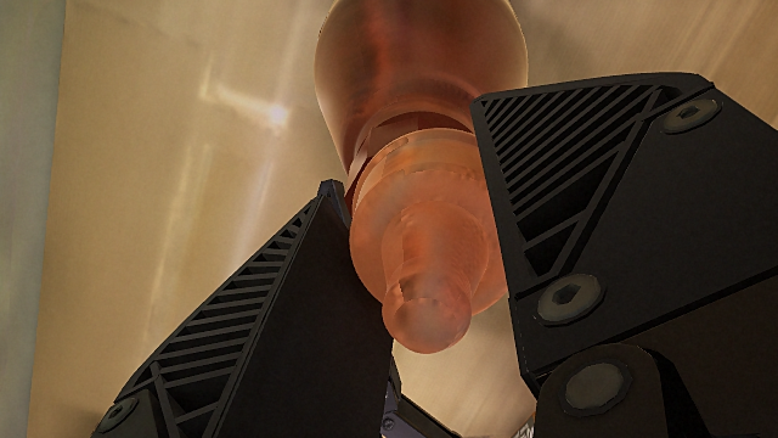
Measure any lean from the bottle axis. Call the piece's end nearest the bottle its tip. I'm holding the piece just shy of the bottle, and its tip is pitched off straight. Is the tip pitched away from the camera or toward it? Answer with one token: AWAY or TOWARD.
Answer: AWAY
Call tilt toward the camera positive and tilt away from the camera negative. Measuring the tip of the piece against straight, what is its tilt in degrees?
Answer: -9°
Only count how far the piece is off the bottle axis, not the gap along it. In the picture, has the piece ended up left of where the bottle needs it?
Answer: No
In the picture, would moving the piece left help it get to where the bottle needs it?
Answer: Yes
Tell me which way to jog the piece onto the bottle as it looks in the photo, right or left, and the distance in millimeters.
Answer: Left, 5.7 millimeters
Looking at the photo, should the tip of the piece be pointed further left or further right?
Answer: It should be pointed further left.
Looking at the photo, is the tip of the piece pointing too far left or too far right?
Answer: It's pointing too far right.
